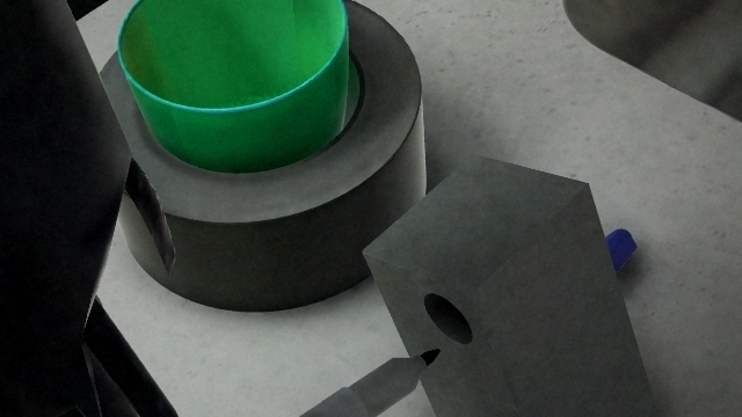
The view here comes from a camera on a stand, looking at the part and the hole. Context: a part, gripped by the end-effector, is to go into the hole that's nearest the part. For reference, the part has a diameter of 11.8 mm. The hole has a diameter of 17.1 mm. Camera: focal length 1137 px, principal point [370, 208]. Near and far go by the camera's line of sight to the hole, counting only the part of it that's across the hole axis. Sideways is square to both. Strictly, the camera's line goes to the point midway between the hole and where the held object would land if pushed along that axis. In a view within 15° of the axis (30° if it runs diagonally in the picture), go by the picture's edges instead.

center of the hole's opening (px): [447, 318]
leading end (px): [439, 349]
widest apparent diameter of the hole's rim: 65 px
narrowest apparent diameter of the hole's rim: 27 px
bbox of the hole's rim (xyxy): [424, 293, 472, 343]
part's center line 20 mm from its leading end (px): [384, 387]
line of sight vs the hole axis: 66°
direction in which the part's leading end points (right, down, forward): [0.75, -0.43, 0.50]
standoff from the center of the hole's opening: 4.4 mm
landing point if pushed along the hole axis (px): [450, 339]
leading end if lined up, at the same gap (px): [436, 329]
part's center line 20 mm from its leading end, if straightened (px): [389, 398]

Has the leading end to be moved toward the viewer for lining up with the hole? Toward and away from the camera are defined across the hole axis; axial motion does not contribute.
yes

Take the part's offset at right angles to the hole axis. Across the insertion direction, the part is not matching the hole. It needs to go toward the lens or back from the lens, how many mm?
Toward the lens, 7.9 mm.

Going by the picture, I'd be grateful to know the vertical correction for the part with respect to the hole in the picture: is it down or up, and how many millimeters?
Up, 4.4 mm

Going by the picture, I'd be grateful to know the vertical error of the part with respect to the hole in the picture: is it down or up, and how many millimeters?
Down, 4.4 mm

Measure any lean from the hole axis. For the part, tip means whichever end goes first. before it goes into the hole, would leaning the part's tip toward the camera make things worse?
no

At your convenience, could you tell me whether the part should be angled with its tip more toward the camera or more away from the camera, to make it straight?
Toward

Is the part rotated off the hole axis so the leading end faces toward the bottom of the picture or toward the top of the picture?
down

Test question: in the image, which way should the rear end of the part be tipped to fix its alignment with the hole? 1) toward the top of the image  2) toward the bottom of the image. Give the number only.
2
